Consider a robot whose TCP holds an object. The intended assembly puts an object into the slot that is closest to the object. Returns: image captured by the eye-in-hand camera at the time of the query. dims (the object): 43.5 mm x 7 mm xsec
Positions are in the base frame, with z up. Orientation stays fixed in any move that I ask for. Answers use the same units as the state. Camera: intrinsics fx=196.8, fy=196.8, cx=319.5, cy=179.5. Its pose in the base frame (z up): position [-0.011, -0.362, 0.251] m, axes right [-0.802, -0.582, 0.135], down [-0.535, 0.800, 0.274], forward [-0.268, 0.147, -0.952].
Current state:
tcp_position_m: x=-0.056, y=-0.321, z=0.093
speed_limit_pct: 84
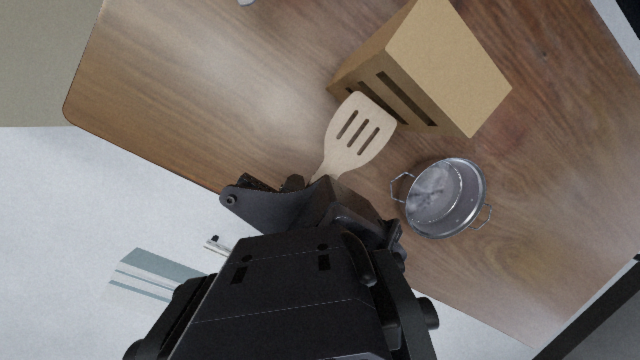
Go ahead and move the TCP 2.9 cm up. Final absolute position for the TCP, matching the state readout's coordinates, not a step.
x=-0.056, y=-0.321, z=0.122
